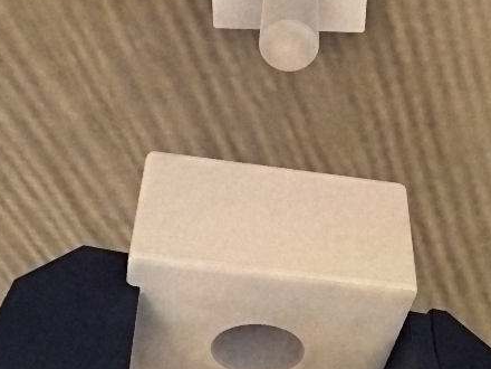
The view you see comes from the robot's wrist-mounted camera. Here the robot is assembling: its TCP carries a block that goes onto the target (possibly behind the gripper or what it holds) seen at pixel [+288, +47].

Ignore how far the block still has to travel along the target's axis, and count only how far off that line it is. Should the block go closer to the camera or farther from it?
Closer
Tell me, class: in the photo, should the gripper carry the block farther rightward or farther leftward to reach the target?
It should carry it farther rightward.
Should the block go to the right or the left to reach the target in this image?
The right
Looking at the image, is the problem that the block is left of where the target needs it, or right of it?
It's left of it.
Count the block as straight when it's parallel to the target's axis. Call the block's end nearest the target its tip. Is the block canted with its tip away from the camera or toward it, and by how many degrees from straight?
Tip toward the camera, 10°
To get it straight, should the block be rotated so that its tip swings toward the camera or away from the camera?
Away from the camera
